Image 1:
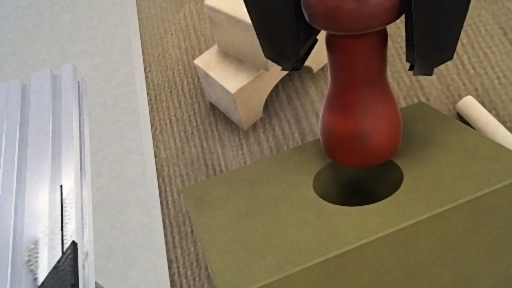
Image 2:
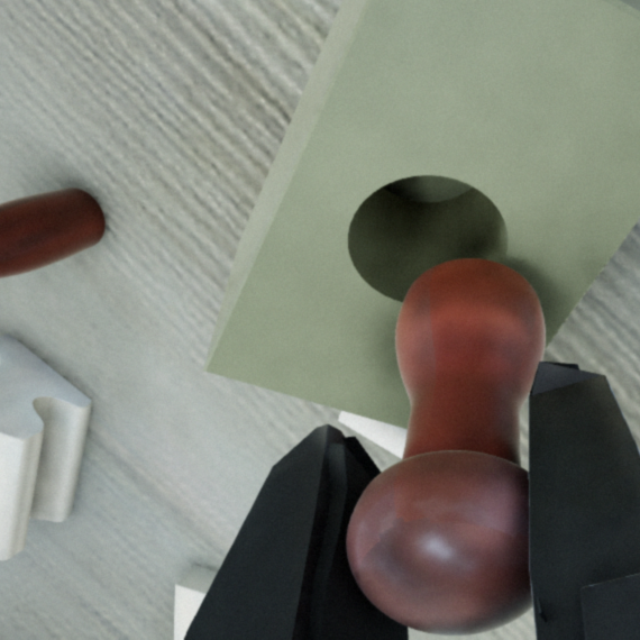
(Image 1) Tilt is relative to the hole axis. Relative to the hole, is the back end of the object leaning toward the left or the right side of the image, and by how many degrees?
Toward the right side, 4 degrees

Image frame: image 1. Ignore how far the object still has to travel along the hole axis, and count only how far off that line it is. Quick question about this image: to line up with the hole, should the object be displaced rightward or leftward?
It should be displaced leftward.

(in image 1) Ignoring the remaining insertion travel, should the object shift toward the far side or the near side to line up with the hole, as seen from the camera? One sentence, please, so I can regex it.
It should shift toward the near side.

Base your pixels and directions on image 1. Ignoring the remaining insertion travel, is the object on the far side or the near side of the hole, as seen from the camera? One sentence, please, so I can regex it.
It is on the far side.

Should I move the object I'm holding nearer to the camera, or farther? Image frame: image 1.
I should move it nearer.

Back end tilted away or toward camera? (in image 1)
toward

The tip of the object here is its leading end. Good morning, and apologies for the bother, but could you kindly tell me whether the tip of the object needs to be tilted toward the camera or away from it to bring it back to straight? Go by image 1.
Toward
